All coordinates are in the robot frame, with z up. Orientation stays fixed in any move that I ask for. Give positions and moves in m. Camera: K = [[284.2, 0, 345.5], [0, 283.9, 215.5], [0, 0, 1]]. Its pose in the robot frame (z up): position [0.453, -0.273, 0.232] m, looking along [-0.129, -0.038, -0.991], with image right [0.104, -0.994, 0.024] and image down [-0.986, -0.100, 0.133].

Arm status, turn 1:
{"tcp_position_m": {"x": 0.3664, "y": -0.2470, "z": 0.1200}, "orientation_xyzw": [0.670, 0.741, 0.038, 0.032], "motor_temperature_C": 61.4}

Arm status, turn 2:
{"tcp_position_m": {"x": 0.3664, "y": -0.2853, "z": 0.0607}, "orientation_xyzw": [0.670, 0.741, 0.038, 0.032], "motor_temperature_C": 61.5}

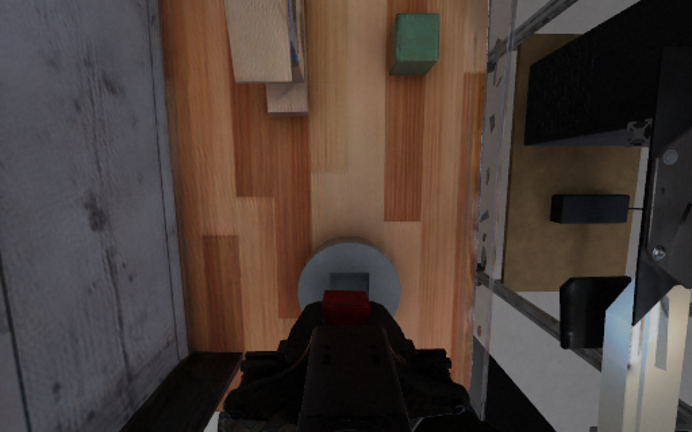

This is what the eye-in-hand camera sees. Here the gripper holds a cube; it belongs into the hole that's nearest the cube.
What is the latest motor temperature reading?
61.5 C
